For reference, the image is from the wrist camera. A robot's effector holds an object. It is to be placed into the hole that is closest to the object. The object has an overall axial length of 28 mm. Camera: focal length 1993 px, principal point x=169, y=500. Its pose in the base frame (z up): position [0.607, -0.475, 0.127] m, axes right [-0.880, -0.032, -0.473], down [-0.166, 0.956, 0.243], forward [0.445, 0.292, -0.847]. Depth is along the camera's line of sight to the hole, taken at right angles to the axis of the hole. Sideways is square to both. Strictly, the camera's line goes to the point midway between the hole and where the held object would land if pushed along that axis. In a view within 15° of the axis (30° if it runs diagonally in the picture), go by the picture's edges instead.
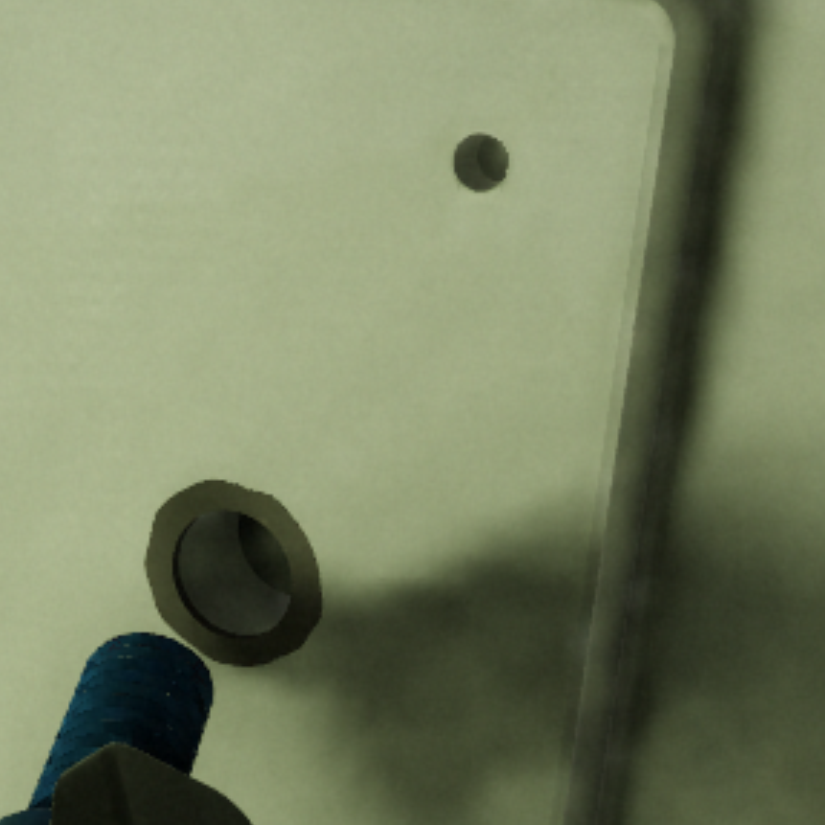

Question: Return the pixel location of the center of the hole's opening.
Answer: x=231, y=575
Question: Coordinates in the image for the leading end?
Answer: x=149, y=682
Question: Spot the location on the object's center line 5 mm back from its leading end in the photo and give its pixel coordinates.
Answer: x=132, y=730
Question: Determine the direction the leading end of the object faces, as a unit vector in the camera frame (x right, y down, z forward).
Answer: [0.20, -0.50, 0.84]
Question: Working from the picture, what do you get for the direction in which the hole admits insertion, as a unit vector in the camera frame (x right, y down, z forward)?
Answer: [0.47, -0.24, 0.85]
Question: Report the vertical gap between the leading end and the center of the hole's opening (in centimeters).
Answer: 0.9
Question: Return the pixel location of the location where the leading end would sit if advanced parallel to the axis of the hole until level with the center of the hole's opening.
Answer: x=214, y=639
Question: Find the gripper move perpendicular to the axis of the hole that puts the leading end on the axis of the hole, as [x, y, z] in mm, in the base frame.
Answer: [-1.0, -4.7, 0.0]
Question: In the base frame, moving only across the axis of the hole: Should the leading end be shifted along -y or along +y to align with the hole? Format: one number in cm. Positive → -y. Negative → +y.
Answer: 0.5
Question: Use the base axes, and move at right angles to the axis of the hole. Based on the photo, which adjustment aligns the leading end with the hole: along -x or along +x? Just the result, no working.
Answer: -x
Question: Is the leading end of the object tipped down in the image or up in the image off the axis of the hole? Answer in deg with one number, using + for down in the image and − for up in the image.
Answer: -22
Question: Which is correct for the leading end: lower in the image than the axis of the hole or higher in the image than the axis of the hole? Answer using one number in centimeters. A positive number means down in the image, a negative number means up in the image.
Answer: 0.3
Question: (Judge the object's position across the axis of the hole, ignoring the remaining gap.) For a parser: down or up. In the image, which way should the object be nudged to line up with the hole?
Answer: up
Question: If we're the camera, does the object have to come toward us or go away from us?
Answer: toward us
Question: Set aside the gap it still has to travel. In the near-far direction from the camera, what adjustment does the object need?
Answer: Move it nearer the camera.
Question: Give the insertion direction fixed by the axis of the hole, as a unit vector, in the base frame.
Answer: [0.00, 0.00, -1.00]
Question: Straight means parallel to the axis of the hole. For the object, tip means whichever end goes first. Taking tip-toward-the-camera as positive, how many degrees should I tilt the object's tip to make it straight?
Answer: 4 degrees
